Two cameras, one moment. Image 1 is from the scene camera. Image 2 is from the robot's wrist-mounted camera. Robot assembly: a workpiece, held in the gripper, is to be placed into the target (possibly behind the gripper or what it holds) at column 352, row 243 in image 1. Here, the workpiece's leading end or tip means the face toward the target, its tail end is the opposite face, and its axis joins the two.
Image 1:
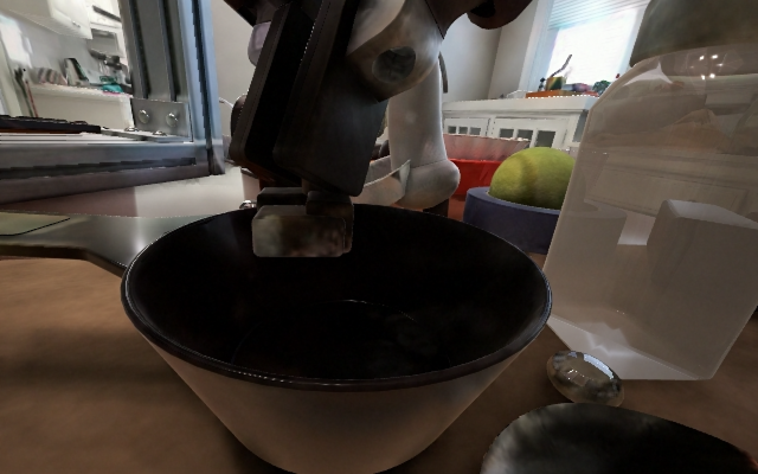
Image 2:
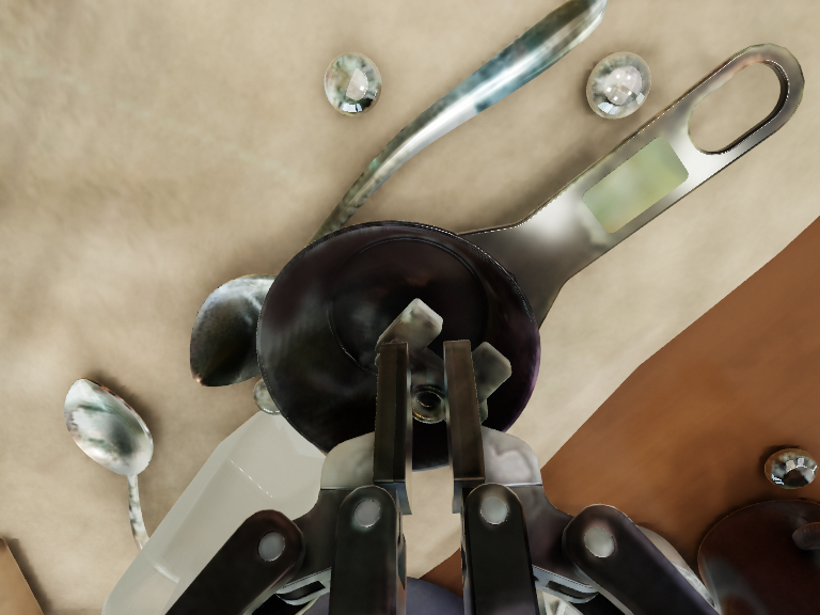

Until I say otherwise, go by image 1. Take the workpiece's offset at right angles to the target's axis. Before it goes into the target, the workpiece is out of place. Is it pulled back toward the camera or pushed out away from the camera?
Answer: Pushed out
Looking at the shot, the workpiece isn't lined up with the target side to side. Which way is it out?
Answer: Left
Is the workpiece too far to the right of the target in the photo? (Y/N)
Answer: N
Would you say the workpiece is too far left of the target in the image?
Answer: Yes
